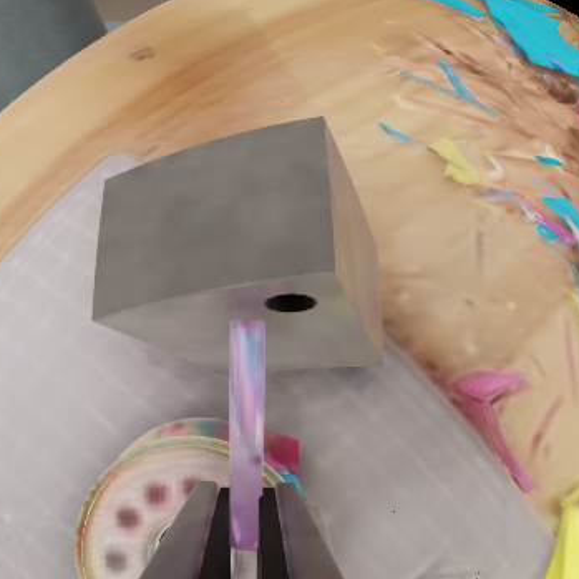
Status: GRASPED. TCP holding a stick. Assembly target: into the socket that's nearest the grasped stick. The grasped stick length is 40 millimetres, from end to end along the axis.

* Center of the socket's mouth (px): (290, 303)
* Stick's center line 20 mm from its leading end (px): (246, 434)
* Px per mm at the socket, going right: 6.2
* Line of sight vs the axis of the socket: 67°
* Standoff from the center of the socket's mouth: 2.6 mm
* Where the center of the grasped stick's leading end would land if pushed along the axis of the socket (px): (247, 307)
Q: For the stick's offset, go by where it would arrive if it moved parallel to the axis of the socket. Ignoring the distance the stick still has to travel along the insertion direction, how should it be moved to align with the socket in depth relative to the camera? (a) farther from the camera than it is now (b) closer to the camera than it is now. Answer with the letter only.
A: b
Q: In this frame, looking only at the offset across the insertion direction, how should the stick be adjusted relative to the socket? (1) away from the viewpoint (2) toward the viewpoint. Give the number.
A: 2
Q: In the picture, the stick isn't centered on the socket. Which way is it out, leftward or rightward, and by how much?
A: Leftward, 7.1 mm
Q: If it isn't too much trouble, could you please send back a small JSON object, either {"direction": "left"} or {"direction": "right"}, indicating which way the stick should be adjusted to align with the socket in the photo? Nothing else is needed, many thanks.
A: {"direction": "right"}
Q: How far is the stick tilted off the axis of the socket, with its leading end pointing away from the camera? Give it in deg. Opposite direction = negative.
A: -14
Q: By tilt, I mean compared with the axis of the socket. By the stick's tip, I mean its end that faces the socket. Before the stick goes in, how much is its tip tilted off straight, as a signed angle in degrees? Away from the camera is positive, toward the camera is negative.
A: -14°
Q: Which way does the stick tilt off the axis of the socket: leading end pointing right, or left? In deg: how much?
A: 1° right
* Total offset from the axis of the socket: 7.3 mm
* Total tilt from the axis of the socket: 14°
